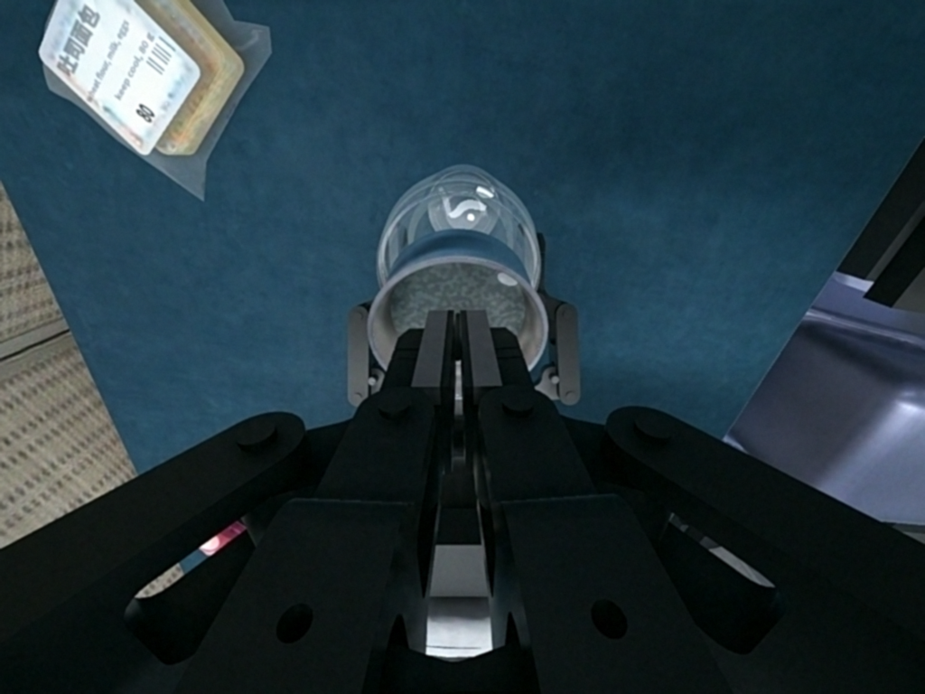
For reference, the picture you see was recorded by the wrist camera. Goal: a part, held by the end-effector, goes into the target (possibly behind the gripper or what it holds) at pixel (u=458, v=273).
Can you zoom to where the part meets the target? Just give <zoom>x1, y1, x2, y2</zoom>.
<zoom>260, 90, 590, 420</zoom>
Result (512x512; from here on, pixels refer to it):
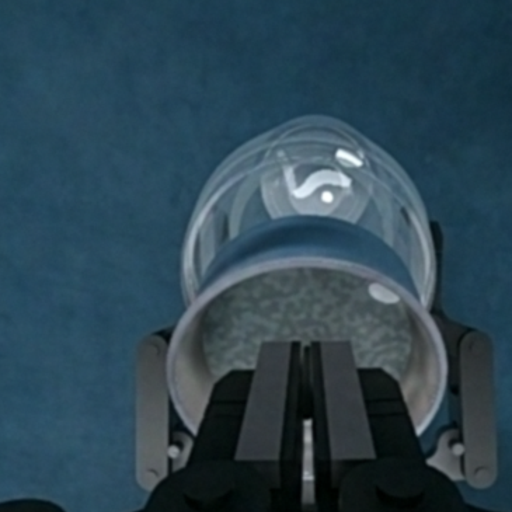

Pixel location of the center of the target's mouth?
[307, 284]

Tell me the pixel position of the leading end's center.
[307, 323]

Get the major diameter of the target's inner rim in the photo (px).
227

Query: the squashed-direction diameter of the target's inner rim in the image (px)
217

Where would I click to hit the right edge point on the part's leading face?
[417, 329]

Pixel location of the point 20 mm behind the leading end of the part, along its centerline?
[307, 381]

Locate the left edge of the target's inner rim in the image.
[194, 276]

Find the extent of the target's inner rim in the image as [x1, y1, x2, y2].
[195, 162, 421, 383]

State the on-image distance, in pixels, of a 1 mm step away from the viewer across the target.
4.1

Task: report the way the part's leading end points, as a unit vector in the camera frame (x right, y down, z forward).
[-0.01, -0.65, 0.76]

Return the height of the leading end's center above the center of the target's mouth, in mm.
18.3

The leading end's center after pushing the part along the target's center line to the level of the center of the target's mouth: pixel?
[309, 296]

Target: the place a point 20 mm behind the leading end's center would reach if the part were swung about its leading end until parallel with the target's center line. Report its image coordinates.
[305, 363]

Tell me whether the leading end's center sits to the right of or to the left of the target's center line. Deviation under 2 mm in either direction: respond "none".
none

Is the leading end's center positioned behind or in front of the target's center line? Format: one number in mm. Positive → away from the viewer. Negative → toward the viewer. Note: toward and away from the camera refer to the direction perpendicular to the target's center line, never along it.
+2.8

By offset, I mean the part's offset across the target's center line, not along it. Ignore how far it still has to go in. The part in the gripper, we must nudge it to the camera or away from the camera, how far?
To the camera, 2.8 mm.

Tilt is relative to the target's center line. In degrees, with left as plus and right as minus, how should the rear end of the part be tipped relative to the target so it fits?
+2°

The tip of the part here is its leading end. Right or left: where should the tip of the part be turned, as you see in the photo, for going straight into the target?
right

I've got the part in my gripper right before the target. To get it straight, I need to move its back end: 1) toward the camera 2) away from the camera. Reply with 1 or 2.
1

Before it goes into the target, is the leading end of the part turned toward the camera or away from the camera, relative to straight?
toward
